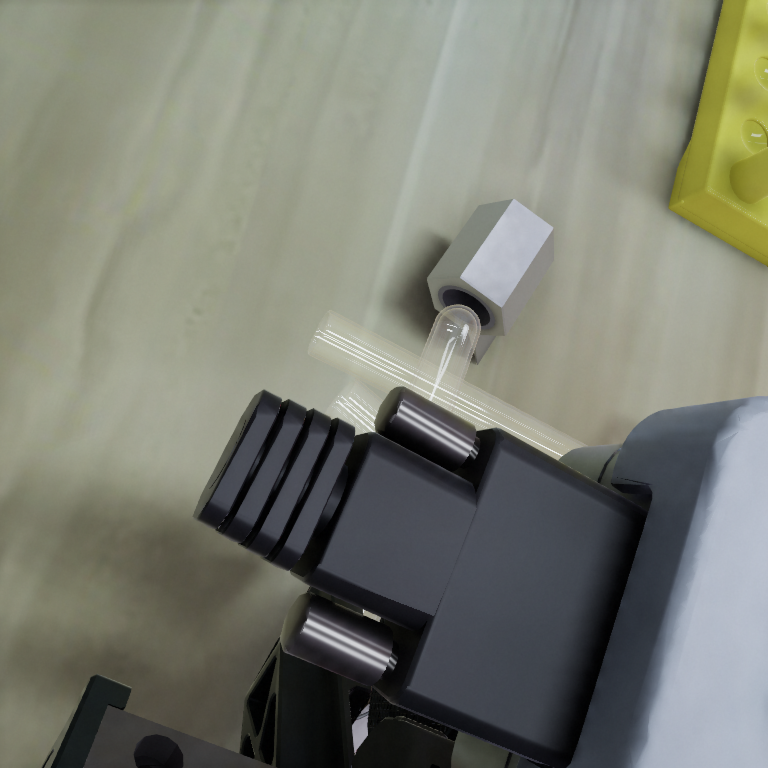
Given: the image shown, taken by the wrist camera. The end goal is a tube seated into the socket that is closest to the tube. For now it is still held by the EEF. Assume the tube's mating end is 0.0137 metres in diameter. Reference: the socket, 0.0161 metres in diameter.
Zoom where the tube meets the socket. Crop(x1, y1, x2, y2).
crop(390, 280, 550, 440)
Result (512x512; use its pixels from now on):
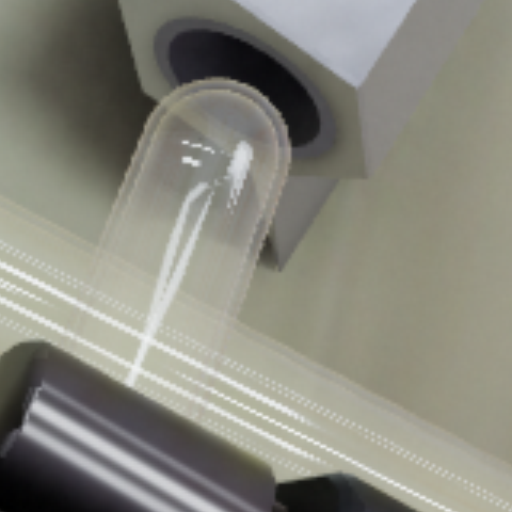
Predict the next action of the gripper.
Tilt the tube's back end 11.7° to the left and 3.6° away from the viewer, pivoting on its leading end. Shift the tube 1 mm away from the viewer. Then push it straight in.
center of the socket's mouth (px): (243, 89)
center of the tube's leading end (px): (237, 92)
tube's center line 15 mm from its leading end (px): (186, 229)
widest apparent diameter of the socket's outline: 173 px
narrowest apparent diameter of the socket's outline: 82 px
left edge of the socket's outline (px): (170, 41)
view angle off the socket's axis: 62.2°
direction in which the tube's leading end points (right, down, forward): [0.35, -0.86, 0.38]
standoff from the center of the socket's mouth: 1 mm
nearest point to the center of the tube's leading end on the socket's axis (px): (237, 98)
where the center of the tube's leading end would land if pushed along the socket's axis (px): (243, 83)
